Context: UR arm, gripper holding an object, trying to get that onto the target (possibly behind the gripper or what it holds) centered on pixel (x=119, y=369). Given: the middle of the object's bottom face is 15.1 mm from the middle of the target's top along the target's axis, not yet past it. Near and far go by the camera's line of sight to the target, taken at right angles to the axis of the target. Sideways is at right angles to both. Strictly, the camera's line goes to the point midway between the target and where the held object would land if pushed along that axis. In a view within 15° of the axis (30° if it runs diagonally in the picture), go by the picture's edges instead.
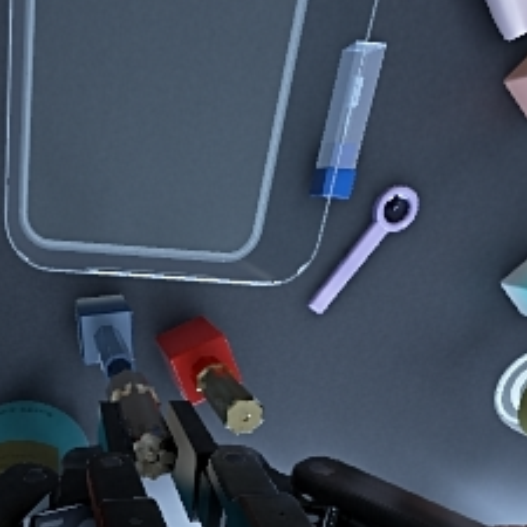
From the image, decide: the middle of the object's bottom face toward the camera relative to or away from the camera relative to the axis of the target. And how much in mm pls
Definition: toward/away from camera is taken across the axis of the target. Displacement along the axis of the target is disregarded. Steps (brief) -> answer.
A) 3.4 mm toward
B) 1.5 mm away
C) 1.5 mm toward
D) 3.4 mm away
Leading end at [127, 390], target at [119, 369]
Gap along the axis ≈ 15.1 mm
Pushed straight on, it lands at [122, 377]
Its miss has a component of 8.0 px away from the camera
Scale that way ≈ 2.34 px/mm
Offset = 8.0 / 2.34 = 3.4 mm
So: D
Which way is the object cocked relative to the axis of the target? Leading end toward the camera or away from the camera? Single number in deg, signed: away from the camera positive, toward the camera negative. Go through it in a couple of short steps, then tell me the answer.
If it were straight, the object would be seen about 22° from end-on
It's seen about 23° from end-on
Its rear end leans 23 - 22 = 1° away from the camera, so its leading end points toward the camera
So: -1
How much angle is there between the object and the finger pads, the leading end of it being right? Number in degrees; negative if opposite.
0
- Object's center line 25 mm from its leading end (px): [137, 417]
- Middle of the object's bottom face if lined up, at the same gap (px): [124, 382]
